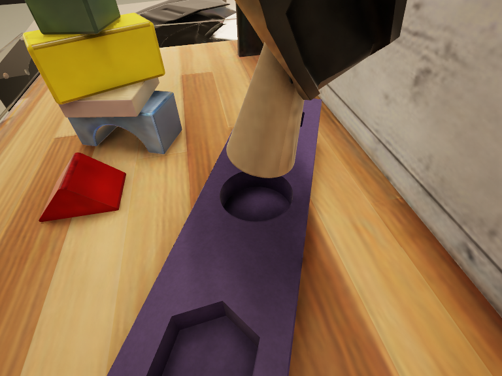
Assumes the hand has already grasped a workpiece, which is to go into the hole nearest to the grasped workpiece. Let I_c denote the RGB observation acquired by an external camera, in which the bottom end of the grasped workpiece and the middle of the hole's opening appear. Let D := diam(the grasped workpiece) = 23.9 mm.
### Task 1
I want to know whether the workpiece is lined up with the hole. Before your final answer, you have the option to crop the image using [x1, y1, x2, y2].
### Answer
[110, 20, 380, 290]
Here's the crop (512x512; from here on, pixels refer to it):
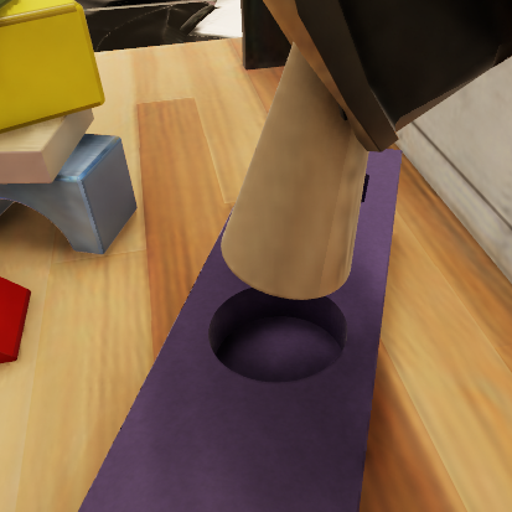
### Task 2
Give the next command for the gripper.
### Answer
Swing the workpiece's rear end 12.4° to the left, pivoting on its lower end. Move the workpiece 0.0019 m to the left. Then push it straight in.
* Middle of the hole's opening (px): (277, 328)
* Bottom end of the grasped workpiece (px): (285, 256)
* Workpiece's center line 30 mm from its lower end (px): (328, 93)
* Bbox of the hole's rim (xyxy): [208, 283, 347, 382]
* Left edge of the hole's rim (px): (208, 329)
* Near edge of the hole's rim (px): (278, 382)
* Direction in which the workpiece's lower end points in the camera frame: [-0.18, 0.70, 0.70]
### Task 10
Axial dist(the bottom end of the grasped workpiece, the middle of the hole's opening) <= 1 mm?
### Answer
No
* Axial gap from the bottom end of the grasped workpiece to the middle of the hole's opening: 0.0181 m
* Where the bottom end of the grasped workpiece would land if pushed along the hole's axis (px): (286, 326)
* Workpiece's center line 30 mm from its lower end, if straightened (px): (283, 89)
